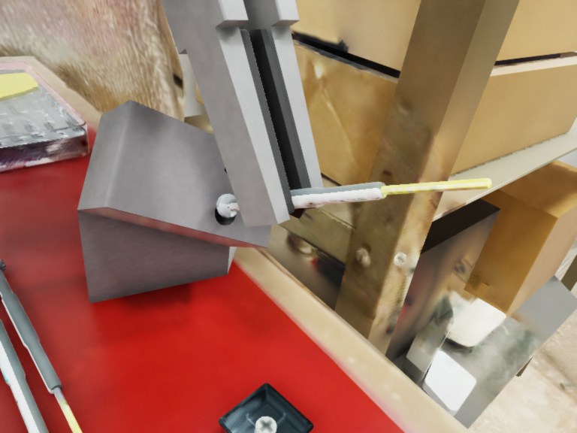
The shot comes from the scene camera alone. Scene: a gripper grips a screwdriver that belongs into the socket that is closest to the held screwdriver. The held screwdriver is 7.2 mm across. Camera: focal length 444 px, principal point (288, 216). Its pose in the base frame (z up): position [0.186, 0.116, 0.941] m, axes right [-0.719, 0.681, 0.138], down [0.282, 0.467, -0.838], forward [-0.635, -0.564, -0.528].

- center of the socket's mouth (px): (225, 213)
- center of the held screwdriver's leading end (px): (225, 206)
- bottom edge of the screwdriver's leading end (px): (226, 217)
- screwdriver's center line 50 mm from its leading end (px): (352, 194)
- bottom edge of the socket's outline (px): (226, 225)
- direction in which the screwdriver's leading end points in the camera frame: [-0.67, 0.03, 0.74]
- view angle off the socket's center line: 33°
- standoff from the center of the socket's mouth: 0.0027 m
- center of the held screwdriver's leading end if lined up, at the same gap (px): (230, 213)
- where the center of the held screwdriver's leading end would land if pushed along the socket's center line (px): (220, 206)
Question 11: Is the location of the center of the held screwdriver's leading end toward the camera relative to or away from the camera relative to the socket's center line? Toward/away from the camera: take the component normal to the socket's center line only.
toward
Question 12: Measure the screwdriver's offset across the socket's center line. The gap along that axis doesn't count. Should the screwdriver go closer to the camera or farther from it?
Farther
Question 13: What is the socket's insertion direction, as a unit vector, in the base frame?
[0.00, -0.86, -0.51]
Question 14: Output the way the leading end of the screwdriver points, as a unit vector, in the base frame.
[0.02, -0.86, -0.51]
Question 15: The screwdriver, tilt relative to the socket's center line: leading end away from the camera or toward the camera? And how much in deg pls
toward, 1°
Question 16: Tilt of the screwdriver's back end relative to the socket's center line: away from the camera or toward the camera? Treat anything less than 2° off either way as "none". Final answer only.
none
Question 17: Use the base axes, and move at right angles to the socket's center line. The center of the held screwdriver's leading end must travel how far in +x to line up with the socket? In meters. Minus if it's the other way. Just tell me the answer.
-0.0010
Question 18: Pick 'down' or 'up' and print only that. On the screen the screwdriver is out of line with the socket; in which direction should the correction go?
down
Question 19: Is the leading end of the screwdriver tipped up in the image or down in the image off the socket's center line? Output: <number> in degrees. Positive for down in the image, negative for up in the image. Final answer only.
1
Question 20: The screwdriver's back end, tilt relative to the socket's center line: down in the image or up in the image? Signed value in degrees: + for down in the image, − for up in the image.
-1
